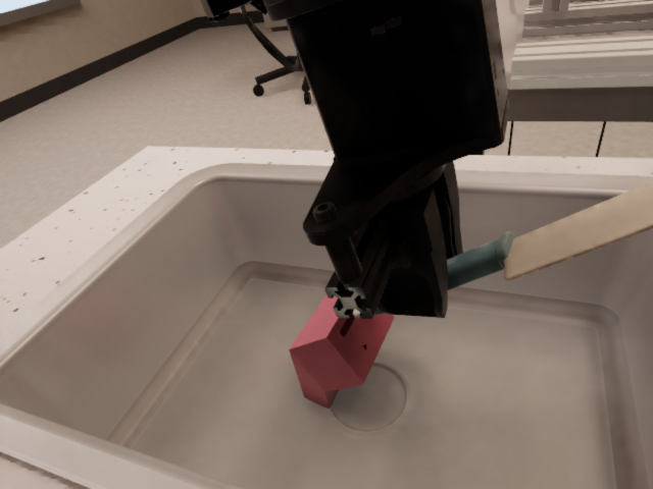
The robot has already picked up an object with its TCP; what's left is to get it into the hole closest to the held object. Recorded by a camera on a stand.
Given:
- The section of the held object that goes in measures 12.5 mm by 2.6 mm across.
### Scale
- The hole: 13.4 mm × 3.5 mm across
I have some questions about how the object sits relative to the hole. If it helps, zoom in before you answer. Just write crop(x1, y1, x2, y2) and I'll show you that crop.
crop(300, 250, 410, 360)
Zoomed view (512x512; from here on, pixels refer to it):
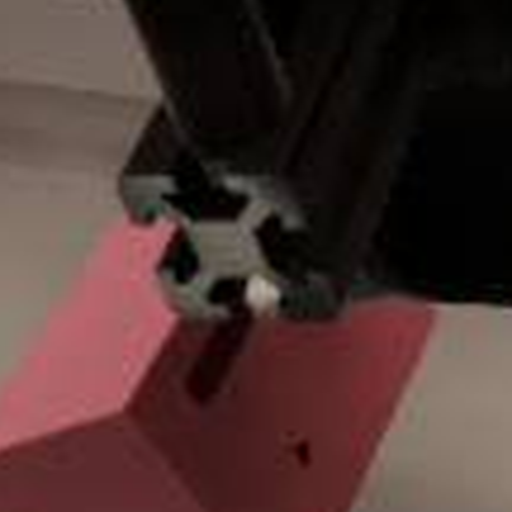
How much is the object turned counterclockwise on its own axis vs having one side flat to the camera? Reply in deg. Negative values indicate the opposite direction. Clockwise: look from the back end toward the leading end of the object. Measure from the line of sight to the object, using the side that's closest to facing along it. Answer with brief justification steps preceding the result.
Across its leading end, its midline runs from [249, 275] to [265, 298]
Square to the camera, that would run from [252, 273] to [263, 300]
So it's rolled about 22° counterclockwise
So: 22
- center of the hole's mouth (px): [221, 349]
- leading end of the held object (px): [257, 286]
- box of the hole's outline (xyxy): [186, 295, 254, 406]
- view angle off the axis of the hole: 49 degrees
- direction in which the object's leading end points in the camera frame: [-0.67, 0.37, 0.65]
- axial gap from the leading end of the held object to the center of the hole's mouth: 6.4 mm
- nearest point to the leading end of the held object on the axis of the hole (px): [272, 332]
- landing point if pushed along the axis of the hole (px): [207, 304]
